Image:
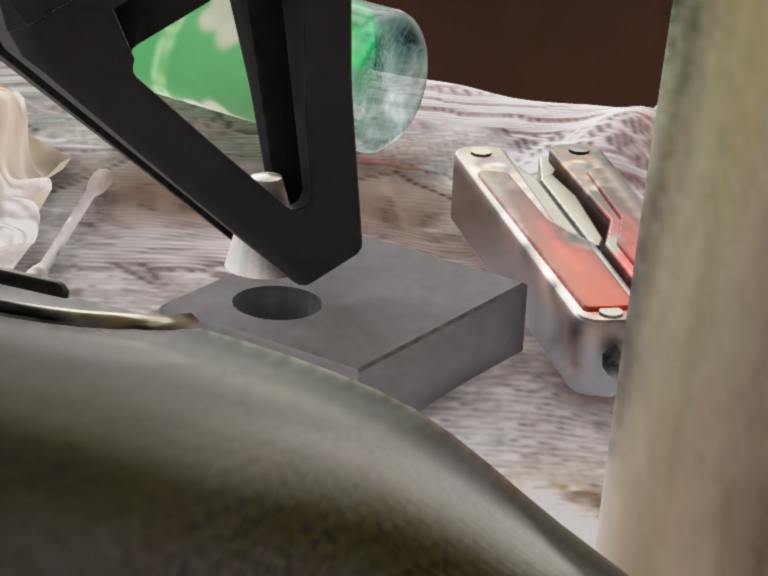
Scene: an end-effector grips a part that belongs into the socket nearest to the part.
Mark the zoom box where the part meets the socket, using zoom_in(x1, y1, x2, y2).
zoom_in(120, 100, 360, 340)
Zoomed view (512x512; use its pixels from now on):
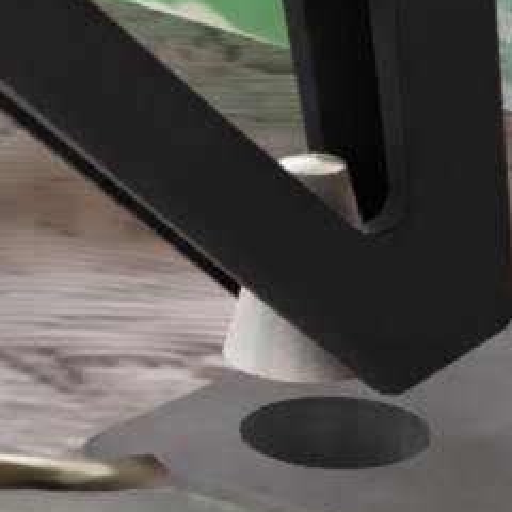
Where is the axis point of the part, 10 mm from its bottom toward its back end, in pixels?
(310, 251)
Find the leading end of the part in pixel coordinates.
(310, 353)
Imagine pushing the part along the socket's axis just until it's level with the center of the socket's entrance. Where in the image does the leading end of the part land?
(307, 438)
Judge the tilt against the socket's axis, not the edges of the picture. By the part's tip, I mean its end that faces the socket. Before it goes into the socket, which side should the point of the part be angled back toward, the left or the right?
It should be angled back toward the left.
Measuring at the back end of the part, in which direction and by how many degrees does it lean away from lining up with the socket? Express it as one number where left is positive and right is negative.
+1.9°
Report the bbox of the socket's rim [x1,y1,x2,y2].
[238, 396, 432, 469]
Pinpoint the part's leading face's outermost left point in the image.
(222, 353)
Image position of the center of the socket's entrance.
(335, 432)
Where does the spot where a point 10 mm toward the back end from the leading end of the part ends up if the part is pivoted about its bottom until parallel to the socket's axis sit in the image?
(314, 250)
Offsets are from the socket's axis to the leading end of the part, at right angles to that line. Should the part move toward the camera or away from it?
away
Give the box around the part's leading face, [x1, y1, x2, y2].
[222, 321, 398, 386]
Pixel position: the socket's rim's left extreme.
(238, 428)
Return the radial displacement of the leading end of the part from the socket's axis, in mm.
3.1
